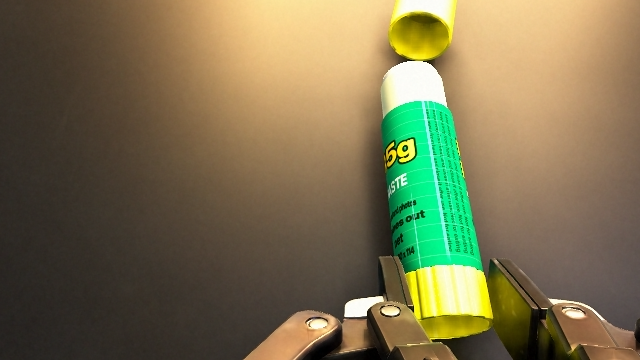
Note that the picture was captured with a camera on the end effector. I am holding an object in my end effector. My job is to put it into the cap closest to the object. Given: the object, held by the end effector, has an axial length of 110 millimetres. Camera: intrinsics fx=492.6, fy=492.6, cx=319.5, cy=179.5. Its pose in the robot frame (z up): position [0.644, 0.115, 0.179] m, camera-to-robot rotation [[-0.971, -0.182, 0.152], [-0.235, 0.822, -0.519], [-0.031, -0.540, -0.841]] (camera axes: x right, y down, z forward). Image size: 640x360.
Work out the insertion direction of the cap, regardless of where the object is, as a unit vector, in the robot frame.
[0.00, -1.00, 0.00]
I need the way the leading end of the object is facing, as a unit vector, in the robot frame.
[0.25, -0.97, 0.02]
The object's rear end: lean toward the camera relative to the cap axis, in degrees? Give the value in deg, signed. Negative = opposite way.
-1
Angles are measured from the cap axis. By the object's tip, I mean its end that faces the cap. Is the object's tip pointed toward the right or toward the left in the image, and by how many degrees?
Toward the left, 15°
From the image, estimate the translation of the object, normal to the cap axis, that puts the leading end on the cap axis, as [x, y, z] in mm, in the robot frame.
[-0.4, 0.0, -0.9]
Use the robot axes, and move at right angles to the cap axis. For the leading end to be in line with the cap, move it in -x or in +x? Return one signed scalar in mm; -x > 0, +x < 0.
0.4
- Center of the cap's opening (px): (419, 37)
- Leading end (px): (409, 80)
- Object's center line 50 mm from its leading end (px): (424, 174)
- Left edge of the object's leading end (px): (382, 80)
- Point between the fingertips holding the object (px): (441, 284)
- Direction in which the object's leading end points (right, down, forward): [-0.01, -0.85, 0.53]
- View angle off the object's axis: 48 degrees
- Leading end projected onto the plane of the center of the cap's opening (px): (418, 36)
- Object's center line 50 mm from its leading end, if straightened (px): (391, 171)
